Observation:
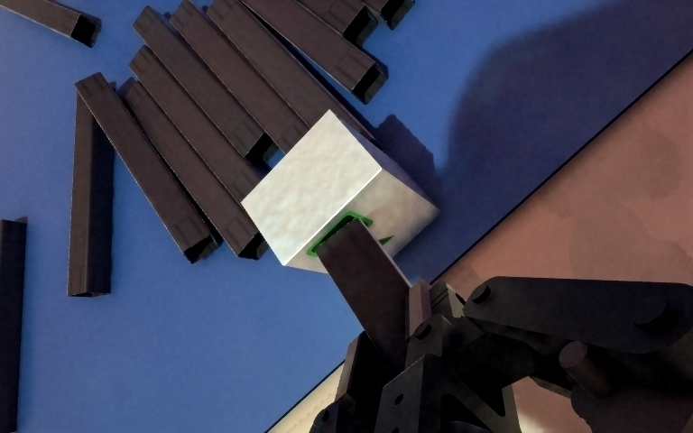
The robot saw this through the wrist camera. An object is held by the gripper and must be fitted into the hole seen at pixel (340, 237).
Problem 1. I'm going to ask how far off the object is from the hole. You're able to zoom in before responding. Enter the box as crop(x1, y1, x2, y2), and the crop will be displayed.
crop(240, 140, 470, 370)
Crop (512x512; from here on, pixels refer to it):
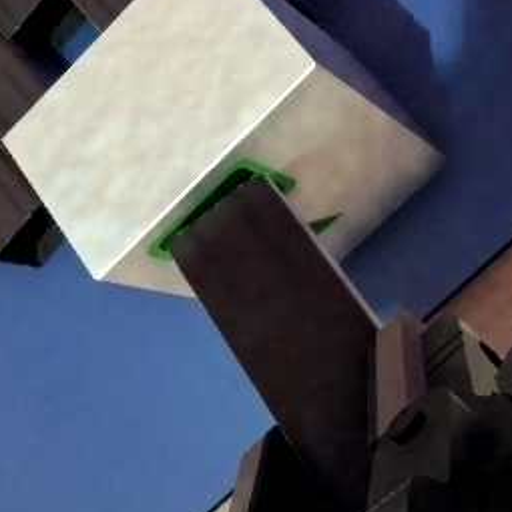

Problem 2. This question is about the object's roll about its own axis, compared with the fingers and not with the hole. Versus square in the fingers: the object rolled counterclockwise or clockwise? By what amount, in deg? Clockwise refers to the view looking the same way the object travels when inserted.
14 degrees clockwise

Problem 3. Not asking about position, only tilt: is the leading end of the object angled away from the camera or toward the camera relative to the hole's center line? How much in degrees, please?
6 degrees away

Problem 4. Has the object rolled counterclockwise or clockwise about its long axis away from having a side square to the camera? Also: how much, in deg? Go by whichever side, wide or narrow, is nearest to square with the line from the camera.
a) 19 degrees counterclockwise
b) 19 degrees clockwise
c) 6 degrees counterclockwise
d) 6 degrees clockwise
c

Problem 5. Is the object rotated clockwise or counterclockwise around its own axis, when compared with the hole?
clockwise

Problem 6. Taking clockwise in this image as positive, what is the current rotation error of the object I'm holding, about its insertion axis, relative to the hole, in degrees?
+10°

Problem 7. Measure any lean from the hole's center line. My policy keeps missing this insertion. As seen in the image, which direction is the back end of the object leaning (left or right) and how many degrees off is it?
Left, 2 degrees

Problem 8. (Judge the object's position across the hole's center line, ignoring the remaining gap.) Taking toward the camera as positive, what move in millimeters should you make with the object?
-12.6 mm
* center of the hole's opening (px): (224, 216)
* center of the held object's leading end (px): (233, 228)
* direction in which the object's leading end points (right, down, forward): [-0.50, -0.69, 0.53]
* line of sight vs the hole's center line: 65 degrees
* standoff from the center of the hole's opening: 8.8 mm
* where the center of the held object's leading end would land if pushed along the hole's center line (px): (206, 193)
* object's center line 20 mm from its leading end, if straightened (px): (299, 315)
